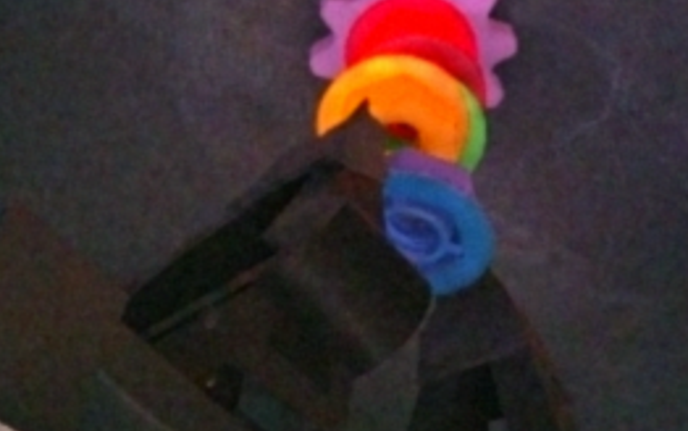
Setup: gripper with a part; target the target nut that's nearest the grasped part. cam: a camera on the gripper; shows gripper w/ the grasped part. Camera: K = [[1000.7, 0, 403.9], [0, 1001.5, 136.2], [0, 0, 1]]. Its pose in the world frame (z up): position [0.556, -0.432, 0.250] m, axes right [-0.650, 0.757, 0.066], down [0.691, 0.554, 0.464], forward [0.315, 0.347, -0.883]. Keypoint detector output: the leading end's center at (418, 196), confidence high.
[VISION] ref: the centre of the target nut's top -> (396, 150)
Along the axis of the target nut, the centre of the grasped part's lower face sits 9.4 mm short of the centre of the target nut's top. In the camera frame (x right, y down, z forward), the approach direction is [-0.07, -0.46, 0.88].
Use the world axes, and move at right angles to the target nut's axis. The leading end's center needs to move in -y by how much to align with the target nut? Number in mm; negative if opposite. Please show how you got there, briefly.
Move right ≈ -3.3 mm, along [-0.74, 0.67, 0.00]
Move away from the camera ≈ -6.4 mm, along [0.67, 0.74, 0.00]
y: -3.3 × 0.67 + -6.4 × 0.74 = -6.9 mm
So: +6.9
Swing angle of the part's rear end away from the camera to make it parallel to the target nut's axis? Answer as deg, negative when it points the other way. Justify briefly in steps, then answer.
Leading end at (418, 196)
10 mm back along its center line: (410, 229)
If it were straight, that would be at (422, 221)
The difference has a component of 6.9 px away from the camera
At about 4.19 px/mm, that's 6.9 / 4.19 = 1.6 mm
Its rear end leans asin(1.6 / 10) = 9° that way, so its leading end points towards the camera
So: -9
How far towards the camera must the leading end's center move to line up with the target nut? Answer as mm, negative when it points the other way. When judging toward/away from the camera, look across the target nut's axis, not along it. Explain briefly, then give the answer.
Leading end at (418, 196), target nut at (396, 150)
Gap along the axis ≈ 9.4 mm
Pushed straight on, it lands at (415, 173)
Its miss has a component of 25.7 px away from the camera
Scale that way ≈ 4.04 px/mm
Offset = 25.7 / 4.04 = 6.4 mm
So: +6.4
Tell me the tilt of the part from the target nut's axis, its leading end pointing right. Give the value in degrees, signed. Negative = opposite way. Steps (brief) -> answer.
Leading end at (418, 196)
10 mm back along its center line: (410, 229)
If it were straight, that would be at (422, 221)
The difference has a component of 13.1 px left
At about 4.97 px/mm, that's 13.1 / 4.97 = 2.6 mm
Its rear end leans asin(2.6 / 10) = 15° that way, so its leading end points right
So: +15
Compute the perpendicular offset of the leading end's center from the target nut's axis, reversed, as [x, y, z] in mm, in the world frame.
[-1.9, -6.9, 0.0]
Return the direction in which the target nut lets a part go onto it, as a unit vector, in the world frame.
[0.00, 0.00, -1.00]
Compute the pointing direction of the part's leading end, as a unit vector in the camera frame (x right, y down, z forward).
[0.18, -0.62, 0.76]
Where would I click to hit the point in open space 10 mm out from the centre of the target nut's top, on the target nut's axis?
(399, 173)
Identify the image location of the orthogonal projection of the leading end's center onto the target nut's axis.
(399, 172)
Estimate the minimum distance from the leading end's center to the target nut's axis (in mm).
7.2 mm
